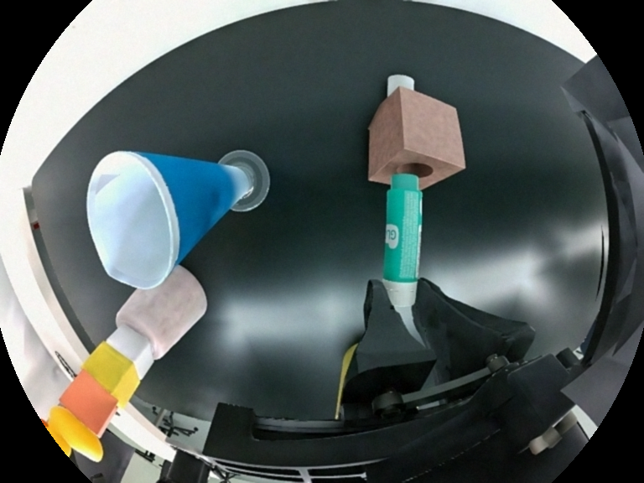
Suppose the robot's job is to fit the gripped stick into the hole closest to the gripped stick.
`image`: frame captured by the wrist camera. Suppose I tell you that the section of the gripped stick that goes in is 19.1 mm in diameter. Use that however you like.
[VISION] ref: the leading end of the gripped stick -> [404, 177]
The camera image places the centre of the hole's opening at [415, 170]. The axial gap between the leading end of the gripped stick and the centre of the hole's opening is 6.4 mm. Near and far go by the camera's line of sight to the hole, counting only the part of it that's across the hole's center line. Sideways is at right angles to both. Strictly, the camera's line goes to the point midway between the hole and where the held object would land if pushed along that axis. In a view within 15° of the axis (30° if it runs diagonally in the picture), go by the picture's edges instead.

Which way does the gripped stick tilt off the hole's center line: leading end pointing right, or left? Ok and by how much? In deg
0°
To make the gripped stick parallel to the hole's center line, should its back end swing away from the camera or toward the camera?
toward
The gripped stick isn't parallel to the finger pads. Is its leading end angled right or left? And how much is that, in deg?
right, 2°
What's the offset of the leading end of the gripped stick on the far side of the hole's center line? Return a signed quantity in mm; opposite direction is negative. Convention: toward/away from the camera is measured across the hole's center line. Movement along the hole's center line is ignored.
-5
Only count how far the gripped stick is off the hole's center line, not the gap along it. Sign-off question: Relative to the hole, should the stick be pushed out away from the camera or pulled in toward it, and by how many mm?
Out away from the camera, 5 mm
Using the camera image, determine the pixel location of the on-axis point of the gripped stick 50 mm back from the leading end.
[401, 269]
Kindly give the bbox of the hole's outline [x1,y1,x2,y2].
[396, 162, 433, 177]
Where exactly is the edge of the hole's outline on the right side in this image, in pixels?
[433, 171]
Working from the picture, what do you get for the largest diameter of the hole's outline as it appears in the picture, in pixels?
37 px
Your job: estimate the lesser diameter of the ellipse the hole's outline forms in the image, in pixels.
15 px
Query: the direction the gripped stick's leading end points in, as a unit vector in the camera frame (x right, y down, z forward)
[0.05, -1.00, -0.04]
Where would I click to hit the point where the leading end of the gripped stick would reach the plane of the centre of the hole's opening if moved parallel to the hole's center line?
[404, 166]
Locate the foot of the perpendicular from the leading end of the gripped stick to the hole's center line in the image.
[415, 181]
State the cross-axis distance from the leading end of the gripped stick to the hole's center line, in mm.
8 mm
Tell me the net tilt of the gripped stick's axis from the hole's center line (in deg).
8°
